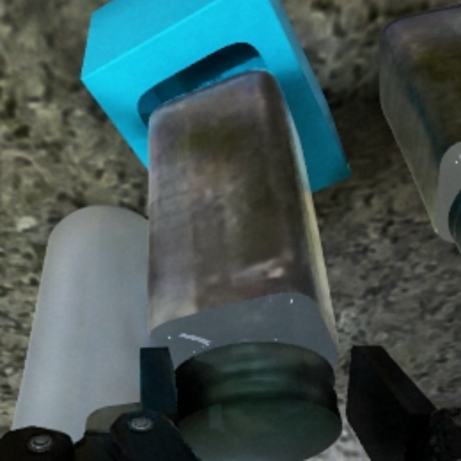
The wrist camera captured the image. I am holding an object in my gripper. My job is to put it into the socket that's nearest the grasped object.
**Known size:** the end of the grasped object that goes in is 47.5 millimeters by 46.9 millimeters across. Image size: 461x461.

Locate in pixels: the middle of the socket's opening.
(217, 119)
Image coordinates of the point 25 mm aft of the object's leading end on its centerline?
(232, 180)
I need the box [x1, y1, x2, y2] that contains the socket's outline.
[126, 32, 304, 191]
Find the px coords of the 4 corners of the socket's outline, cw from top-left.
(126, 100), (250, 32), (304, 138), (190, 191)
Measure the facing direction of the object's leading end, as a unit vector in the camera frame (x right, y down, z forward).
[-0.02, -0.80, 0.60]
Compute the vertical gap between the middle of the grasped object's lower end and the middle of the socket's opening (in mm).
8.2
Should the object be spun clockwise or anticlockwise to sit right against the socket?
anticlockwise
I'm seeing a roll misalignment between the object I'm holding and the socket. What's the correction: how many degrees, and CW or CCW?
6° CCW
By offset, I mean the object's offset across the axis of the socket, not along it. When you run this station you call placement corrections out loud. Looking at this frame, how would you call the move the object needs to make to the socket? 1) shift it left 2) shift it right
1
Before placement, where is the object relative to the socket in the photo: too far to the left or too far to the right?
It's too far to the right.
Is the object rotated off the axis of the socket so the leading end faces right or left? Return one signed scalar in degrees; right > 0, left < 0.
0
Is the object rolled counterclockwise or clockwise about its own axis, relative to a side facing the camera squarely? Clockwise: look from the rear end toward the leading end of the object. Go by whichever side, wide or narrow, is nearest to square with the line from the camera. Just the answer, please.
counterclockwise
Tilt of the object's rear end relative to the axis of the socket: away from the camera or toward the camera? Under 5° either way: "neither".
away
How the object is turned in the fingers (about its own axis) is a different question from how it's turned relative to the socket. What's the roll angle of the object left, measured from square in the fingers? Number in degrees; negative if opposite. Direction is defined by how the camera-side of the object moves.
26
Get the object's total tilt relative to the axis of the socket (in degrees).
7
